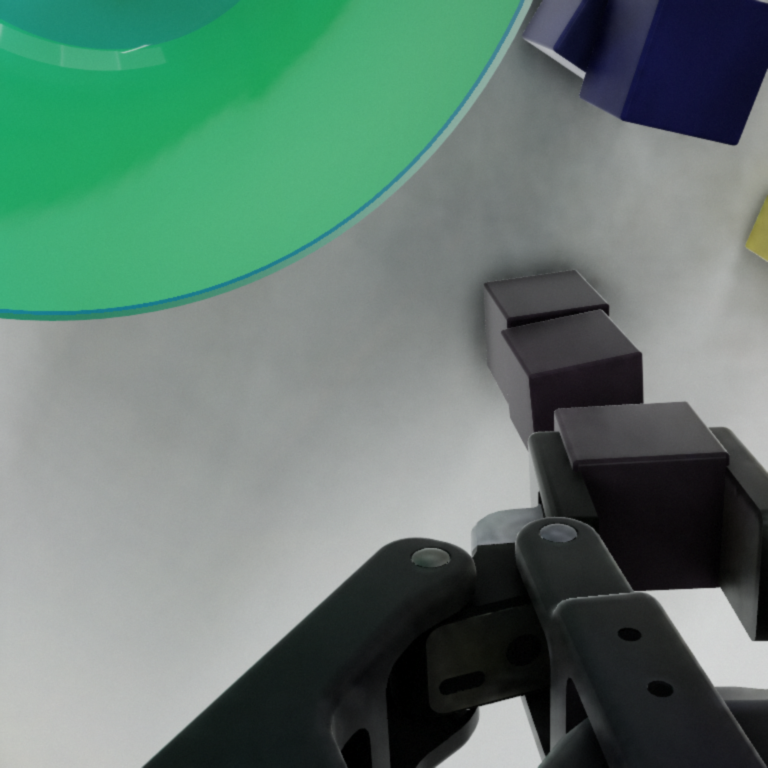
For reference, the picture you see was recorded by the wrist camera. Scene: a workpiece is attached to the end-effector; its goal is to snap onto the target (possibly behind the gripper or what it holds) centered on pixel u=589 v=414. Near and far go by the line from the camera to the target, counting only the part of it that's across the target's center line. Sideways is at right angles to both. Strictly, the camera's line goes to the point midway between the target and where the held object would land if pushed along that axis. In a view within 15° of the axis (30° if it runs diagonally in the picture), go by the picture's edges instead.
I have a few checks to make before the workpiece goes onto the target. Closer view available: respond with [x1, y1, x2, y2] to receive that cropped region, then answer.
[398, 250, 768, 620]
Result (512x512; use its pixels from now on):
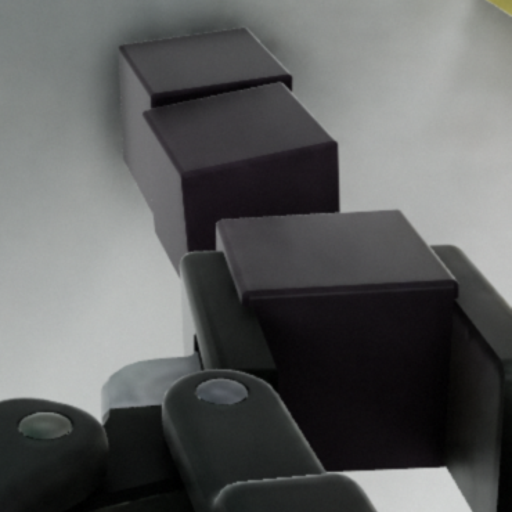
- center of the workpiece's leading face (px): [307, 296]
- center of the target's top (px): [265, 227]
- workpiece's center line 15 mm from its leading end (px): [330, 344]
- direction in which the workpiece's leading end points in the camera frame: [0.05, -0.33, 0.94]
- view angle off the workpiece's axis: 27 deg
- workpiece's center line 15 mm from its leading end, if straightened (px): [349, 358]
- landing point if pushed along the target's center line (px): [249, 212]

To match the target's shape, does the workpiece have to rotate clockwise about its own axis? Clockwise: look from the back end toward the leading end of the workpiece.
no

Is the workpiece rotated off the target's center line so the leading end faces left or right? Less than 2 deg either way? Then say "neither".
right

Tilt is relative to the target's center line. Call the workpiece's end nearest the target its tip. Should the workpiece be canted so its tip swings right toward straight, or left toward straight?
Left

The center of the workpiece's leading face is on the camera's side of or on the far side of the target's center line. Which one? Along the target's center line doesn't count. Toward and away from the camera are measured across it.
camera's side

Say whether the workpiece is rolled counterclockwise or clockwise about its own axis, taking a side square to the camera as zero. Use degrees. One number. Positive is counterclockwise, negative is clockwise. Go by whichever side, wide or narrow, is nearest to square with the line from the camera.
-24

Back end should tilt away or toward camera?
away

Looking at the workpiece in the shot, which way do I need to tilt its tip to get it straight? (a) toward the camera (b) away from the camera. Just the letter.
a
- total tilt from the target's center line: 13 deg
